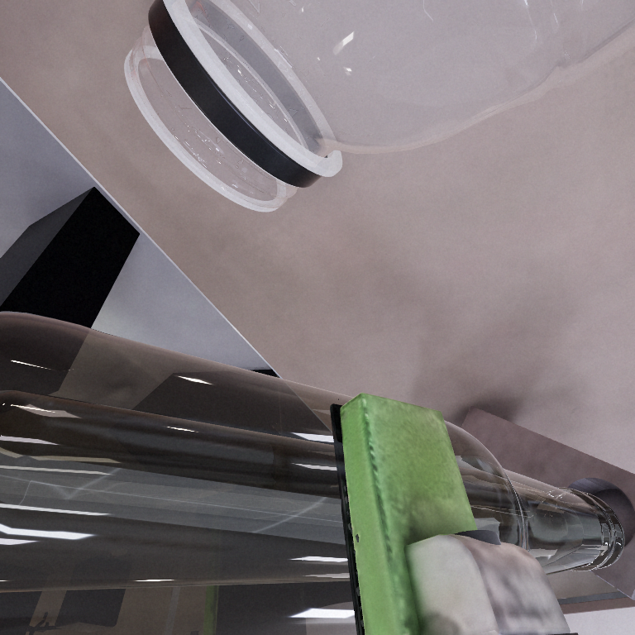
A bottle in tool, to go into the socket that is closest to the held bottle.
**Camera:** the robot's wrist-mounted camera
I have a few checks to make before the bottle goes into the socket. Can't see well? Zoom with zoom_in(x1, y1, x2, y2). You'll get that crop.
zoom_in(365, 365, 635, 635)
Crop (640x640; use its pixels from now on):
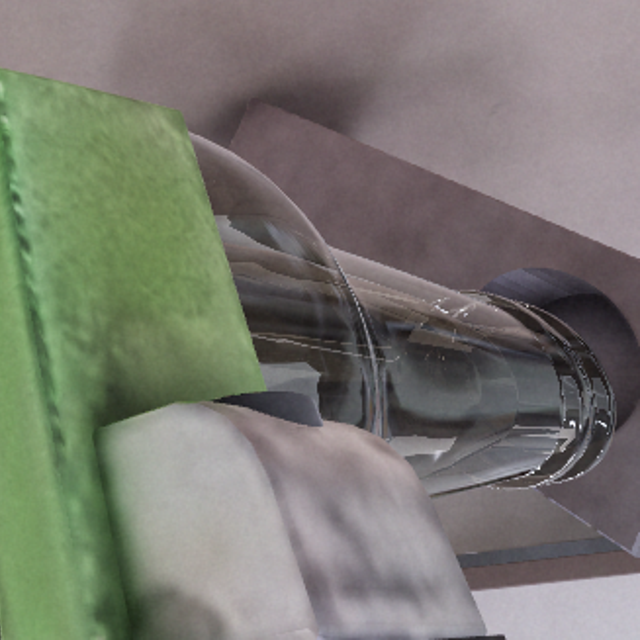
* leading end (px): (526, 388)
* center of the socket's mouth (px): (546, 353)
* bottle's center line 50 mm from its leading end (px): (344, 373)
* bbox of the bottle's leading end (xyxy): [444, 302, 620, 482]
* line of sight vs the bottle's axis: 24°
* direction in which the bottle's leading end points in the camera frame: [0.81, 0.30, 0.50]
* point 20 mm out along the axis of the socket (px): (483, 325)
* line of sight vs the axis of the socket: 25°
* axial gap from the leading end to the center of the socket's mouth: 10 mm
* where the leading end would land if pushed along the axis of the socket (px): (558, 401)
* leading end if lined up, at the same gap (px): (514, 339)

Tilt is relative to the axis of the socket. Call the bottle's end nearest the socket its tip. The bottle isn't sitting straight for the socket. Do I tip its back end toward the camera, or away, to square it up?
Away

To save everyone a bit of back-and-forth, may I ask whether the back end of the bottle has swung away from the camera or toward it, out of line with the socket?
Toward

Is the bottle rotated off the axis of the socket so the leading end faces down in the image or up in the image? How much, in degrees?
up, 8°

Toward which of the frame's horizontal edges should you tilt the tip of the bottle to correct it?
Toward the bottom edge

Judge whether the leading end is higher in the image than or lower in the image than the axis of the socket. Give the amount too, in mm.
lower, 7 mm

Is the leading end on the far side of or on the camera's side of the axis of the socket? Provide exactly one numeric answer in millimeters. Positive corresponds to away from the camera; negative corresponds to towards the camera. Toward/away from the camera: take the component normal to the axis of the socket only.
-3
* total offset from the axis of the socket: 7 mm
